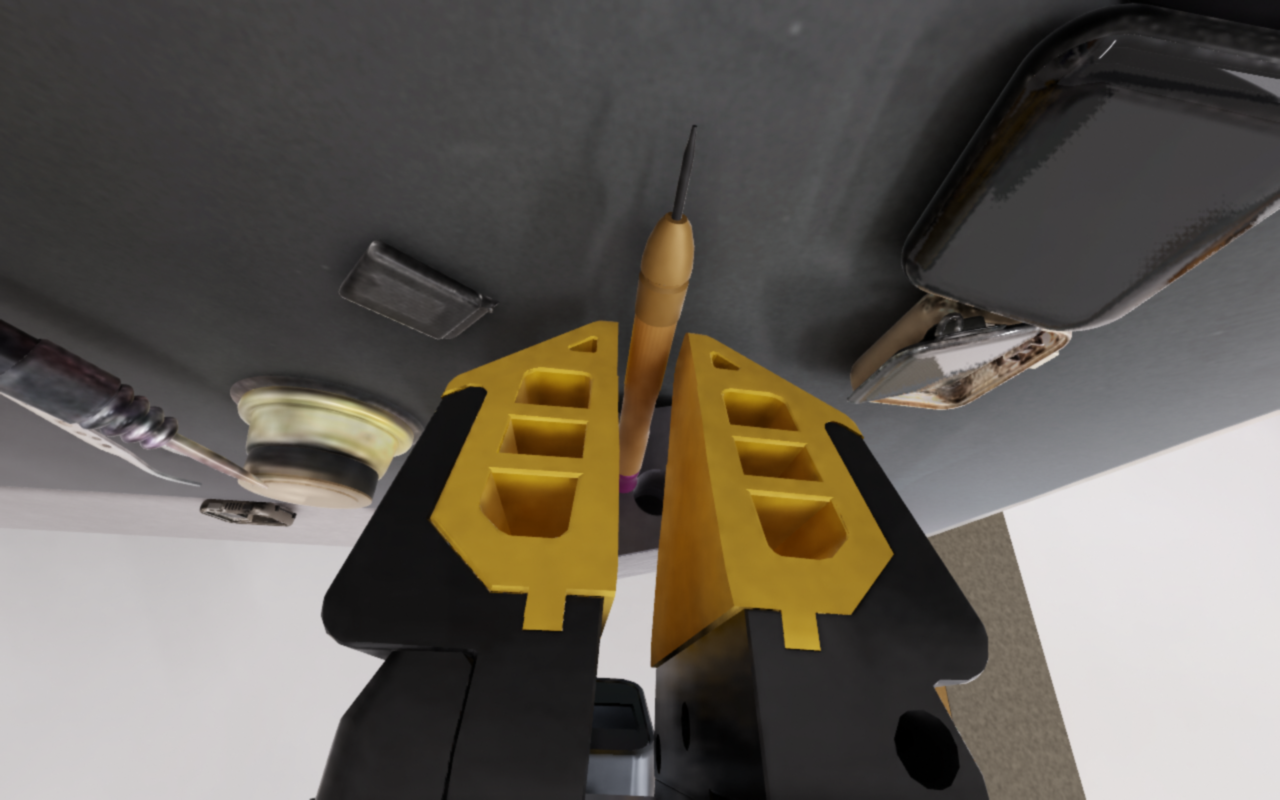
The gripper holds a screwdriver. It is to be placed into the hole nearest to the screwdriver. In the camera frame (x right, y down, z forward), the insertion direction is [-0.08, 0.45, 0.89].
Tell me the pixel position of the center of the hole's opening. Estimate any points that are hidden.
(656, 491)

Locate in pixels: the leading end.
(623, 481)

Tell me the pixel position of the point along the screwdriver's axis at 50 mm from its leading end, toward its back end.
(647, 359)

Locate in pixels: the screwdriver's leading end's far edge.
(626, 470)

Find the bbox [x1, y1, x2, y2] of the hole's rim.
[633, 469, 680, 515]

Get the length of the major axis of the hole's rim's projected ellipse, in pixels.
48 px

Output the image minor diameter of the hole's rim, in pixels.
45 px

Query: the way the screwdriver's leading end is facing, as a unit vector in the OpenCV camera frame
[-0.13, 0.63, 0.77]

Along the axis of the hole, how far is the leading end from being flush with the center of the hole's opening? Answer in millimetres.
2 mm

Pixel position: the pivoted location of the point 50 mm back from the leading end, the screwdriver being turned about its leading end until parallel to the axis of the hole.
(636, 404)

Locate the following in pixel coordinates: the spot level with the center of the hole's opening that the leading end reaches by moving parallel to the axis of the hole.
(622, 483)

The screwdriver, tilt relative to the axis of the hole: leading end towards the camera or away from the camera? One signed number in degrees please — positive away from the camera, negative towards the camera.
-13

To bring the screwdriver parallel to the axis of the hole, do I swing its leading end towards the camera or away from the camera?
Away
